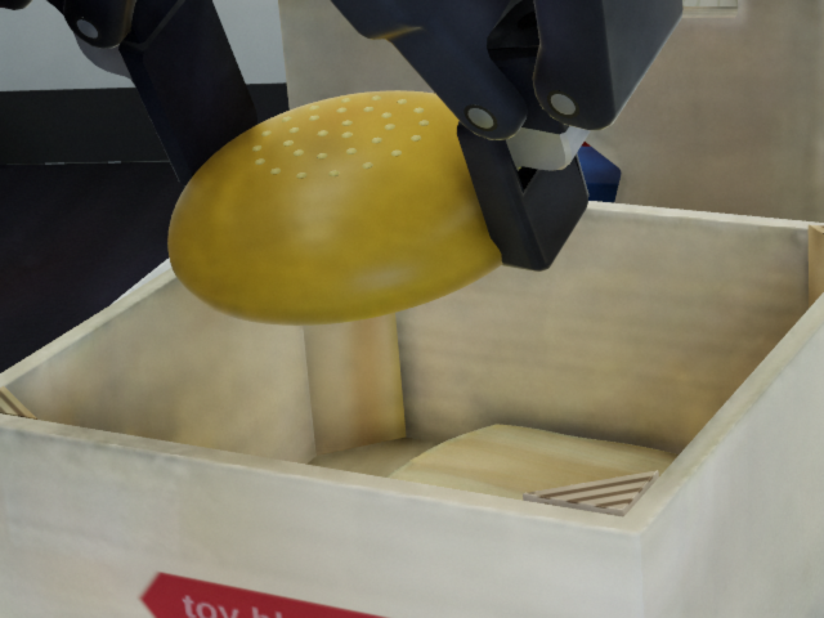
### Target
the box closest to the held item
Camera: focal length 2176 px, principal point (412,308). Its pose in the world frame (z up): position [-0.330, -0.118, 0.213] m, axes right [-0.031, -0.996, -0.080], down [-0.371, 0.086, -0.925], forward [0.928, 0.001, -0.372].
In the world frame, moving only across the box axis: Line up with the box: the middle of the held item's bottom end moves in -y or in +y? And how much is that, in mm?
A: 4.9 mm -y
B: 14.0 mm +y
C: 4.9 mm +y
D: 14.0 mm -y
D
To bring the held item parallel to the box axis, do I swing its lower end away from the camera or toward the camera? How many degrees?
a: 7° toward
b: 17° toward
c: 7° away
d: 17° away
a
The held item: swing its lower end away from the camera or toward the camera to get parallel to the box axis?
toward
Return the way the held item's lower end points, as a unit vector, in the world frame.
[0.12, -0.11, -0.99]
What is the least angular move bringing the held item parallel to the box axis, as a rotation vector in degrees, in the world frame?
[6, 7, 0]
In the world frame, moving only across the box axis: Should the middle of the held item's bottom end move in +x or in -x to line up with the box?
-x
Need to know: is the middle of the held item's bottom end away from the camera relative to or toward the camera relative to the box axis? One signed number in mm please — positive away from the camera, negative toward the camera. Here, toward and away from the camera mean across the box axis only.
14.5
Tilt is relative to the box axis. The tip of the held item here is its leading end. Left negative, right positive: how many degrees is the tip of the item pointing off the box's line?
6°
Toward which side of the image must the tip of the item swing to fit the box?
Left
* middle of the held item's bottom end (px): (361,233)
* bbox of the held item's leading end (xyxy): [179, 148, 545, 330]
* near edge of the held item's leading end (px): (369,324)
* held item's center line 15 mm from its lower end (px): (345,162)
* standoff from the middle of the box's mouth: 12.4 mm
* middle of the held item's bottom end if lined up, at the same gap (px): (439,254)
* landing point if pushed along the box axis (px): (367,294)
